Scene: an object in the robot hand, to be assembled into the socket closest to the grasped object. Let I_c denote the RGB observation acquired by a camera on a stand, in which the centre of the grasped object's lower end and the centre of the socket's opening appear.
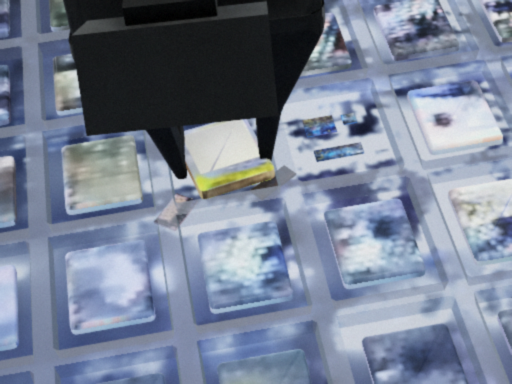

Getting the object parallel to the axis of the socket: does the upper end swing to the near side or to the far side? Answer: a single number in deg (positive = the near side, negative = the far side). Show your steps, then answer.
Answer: Leading end at [224, 161]
10 mm back along its center line: [221, 139]
If it were straight, that would be at [221, 140]
The difference has a component of 1.2 px to the far side
At about 2.04 px/mm, that's 1.2 / 2.04 = 0.6 mm
Its upper end leans asin(0.6 / 10) = 3° that way, so its leading end points to the near side
=> 3
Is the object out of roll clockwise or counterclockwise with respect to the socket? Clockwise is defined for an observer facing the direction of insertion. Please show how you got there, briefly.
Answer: Across its leading end, its midline runs from [187, 172] to [260, 150]
Matched to the socket, that would run from [186, 168] to [261, 154]
So it's rolled about 11° counterclockwise
=> Counterclockwise
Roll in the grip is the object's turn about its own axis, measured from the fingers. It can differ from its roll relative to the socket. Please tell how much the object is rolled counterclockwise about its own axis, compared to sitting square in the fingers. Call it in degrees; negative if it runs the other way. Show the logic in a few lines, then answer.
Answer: Across its leading end, its midline runs from [187, 172] to [260, 150]
Square in the fingers, that would run from [186, 165] to [262, 157]
So it's rolled about 17° counterclockwise
=> 17
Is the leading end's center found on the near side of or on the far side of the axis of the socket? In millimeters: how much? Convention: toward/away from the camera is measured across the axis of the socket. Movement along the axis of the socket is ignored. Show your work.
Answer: Leading end at [224, 161], socket at [217, 147]
Gap along the axis ≈ 1.5 mm
Pushed straight in, it lands at [224, 164]
Its miss has a component of 17.7 px to the near side
Scale that way ≈ 2.01 px/mm
Offset = 17.7 / 2.01 = 8.8 mm
=> 8.8 mm to the near side
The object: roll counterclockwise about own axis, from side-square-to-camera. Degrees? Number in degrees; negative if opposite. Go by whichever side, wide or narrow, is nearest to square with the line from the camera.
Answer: 13
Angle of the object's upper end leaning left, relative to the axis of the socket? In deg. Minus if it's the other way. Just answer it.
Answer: 1
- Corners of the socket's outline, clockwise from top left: [158, 112], [258, 96], [281, 185], [173, 203]
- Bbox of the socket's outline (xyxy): [158, 96, 281, 203]
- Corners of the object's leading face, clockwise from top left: [174, 144], [244, 123], [276, 179], [202, 202]
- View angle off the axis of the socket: 46 degrees
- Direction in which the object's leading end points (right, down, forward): [0.09, 0.73, 0.68]
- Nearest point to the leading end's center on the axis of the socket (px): [217, 144]
